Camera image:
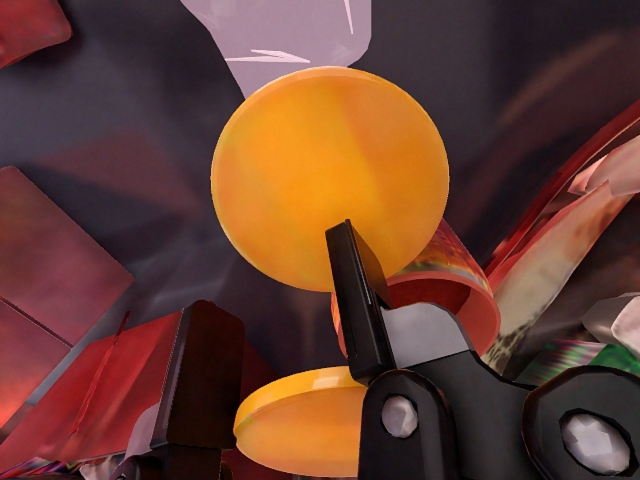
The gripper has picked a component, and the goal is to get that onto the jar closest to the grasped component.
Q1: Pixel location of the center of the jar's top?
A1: [416, 336]
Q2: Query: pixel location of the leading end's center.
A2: [348, 424]
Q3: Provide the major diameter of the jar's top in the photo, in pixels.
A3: 165 px
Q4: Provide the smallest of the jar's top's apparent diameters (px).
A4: 105 px
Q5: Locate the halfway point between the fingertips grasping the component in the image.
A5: [278, 276]
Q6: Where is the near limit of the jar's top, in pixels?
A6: [411, 275]
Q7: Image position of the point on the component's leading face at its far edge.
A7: [363, 460]
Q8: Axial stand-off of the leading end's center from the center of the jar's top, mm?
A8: 31.7 mm
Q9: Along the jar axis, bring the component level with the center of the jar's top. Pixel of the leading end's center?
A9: [343, 337]
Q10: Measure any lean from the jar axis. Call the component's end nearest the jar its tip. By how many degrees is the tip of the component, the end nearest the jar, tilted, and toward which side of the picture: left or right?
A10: 2° to the left
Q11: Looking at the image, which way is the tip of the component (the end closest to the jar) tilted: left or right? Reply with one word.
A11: left
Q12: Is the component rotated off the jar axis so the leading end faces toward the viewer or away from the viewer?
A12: Toward
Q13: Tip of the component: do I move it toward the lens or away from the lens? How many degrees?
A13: Away from the lens, 5°
